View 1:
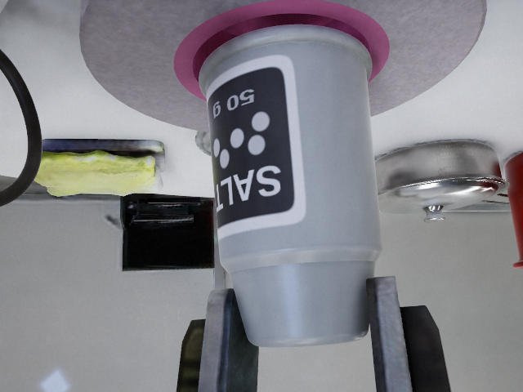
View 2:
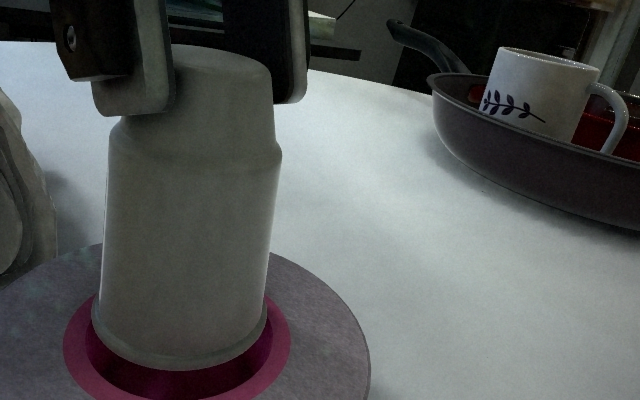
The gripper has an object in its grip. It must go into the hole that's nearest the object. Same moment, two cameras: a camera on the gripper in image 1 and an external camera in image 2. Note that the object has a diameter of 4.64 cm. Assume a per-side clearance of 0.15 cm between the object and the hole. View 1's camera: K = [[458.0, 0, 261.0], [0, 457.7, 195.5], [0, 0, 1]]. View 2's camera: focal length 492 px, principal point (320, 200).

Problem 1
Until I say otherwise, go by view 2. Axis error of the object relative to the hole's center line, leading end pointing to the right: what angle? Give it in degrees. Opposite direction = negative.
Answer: -0.5

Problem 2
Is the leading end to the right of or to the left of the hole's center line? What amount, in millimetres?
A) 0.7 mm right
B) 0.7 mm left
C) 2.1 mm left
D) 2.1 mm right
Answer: B

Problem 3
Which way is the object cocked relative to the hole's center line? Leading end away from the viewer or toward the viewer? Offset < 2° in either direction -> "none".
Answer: none

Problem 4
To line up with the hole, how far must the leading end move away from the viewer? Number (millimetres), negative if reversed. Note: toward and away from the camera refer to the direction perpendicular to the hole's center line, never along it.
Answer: -3.4
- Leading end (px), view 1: (284, 71)
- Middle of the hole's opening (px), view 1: (280, 68)
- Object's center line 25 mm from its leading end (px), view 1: (291, 158)
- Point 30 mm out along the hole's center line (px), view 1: (288, 170)
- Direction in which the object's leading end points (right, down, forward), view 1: [-0.07, -0.97, 0.24]
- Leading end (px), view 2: (182, 313)
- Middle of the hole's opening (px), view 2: (184, 329)
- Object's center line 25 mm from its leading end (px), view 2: (190, 235)
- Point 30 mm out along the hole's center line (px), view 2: (192, 235)
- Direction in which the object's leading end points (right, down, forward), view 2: [-0.19, 0.89, 0.40]
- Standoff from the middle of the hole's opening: 3.0 mm
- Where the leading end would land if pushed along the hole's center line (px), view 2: (182, 321)
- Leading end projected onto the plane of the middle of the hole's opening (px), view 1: (283, 61)
